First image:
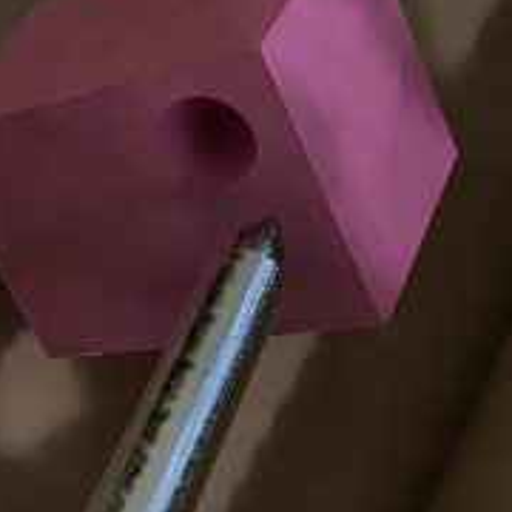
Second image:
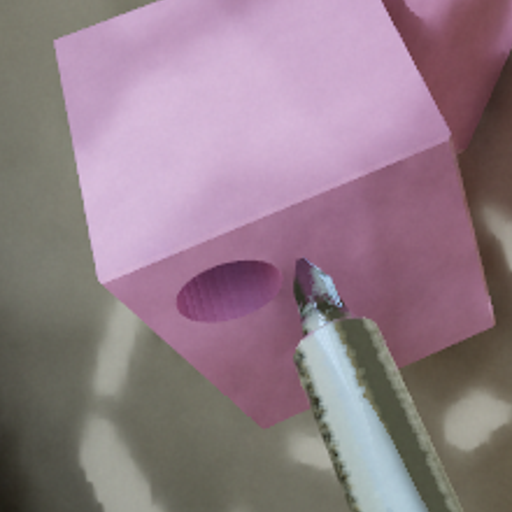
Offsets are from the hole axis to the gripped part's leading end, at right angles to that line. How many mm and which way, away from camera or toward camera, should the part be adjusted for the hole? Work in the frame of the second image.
8.0 mm away from the camera.

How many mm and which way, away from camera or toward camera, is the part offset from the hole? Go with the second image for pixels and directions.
8.0 mm toward the camera.

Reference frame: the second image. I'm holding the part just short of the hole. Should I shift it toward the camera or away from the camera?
I should shift it away from the camera.

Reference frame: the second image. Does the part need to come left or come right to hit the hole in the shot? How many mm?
Left, 8.5 mm

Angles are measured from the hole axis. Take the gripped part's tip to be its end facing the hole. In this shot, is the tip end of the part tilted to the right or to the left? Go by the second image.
It's tilted to the left.

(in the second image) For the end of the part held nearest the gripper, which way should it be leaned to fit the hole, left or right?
left

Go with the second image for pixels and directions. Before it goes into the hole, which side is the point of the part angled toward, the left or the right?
It's angled toward the left.
